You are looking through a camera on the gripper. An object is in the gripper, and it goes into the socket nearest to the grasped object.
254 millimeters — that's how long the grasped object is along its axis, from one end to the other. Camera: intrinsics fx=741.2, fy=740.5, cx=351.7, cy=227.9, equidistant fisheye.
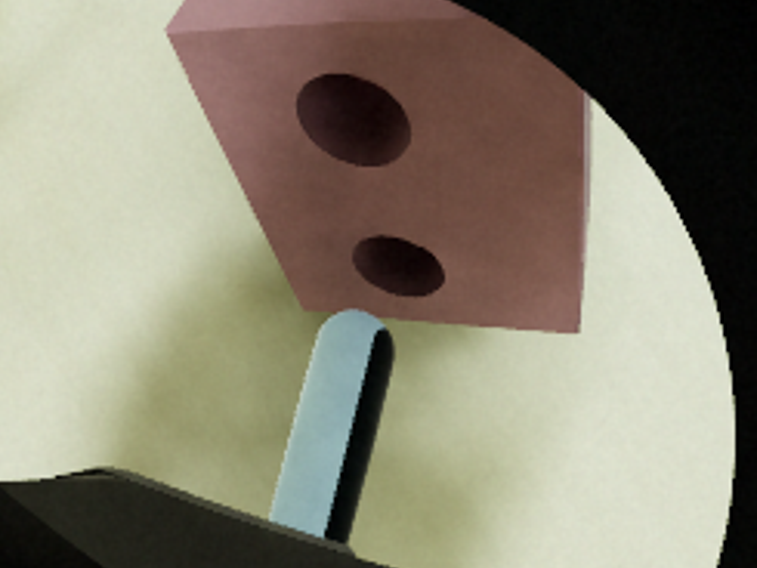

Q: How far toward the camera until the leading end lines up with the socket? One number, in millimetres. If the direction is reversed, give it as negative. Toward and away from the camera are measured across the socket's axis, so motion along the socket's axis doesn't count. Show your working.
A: Leading end at (362, 320), socket at (398, 268)
Gap along the axis ≈ 7.6 mm
Pushed straight in, it lands at (372, 284)
Its miss has a component of 22.8 px away from the camera
Scale that way ≈ 3.06 px/mm
Offset = 22.8 / 3.06 = 7.5 mm
Final answer: 7.5
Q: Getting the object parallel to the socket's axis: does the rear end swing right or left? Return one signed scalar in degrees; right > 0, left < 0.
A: -1
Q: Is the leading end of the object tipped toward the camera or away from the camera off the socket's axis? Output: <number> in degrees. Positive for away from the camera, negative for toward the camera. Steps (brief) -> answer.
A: If it were straight, the object would be seen about 61° from end-on
It's seen about 53° from end-on
Its rear end leans 61 - 53 = 8° toward the camera, so its leading end points away from the camera
Final answer: 8
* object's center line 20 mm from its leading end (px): (335, 416)
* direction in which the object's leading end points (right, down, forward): [0.22, -0.68, 0.69]
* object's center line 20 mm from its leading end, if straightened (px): (332, 424)
